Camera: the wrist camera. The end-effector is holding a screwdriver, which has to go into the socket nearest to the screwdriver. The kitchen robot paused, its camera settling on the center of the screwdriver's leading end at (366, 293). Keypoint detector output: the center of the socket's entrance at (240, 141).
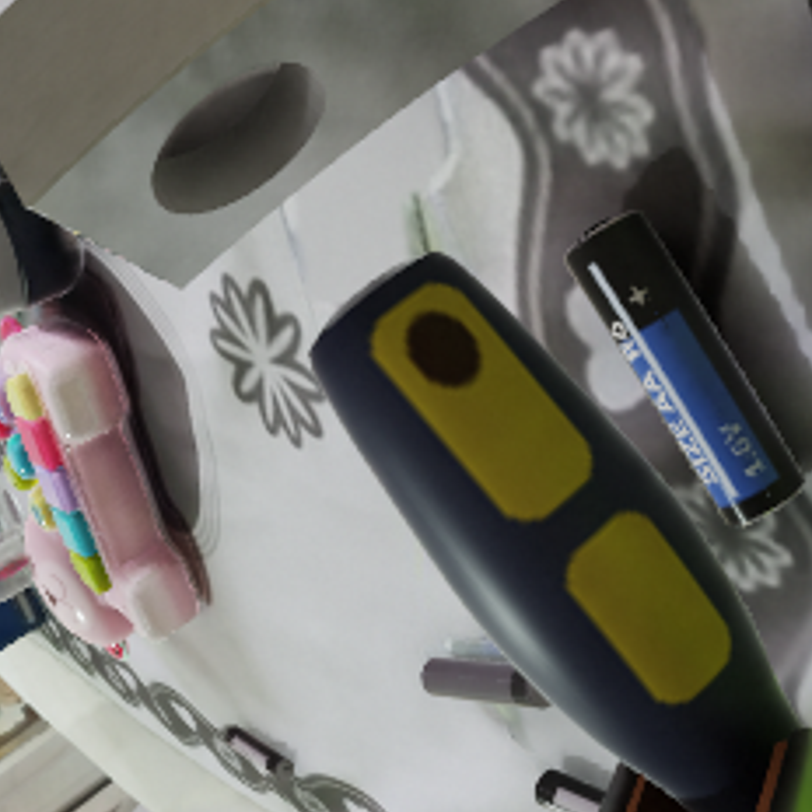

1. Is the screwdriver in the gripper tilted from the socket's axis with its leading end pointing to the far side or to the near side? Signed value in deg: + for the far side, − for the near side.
-13
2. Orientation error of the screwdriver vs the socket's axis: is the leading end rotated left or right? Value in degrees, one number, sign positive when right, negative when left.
0
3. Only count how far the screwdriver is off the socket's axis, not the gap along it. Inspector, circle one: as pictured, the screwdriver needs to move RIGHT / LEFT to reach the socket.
Left
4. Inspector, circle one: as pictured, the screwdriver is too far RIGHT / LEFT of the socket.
Right
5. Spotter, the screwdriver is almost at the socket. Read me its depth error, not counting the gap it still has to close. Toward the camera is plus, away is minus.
-6.8 mm
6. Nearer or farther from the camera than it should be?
farther
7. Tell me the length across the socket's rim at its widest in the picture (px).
206 px
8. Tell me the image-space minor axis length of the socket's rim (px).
105 px
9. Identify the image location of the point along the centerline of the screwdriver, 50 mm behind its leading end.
(614, 607)
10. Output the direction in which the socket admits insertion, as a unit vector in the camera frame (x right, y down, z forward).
[-0.62, -0.78, -0.01]
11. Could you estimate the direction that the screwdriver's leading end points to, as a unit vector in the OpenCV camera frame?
[-0.60, -0.77, -0.24]
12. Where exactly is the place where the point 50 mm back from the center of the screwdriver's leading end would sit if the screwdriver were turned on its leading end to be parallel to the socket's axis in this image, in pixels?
(626, 622)
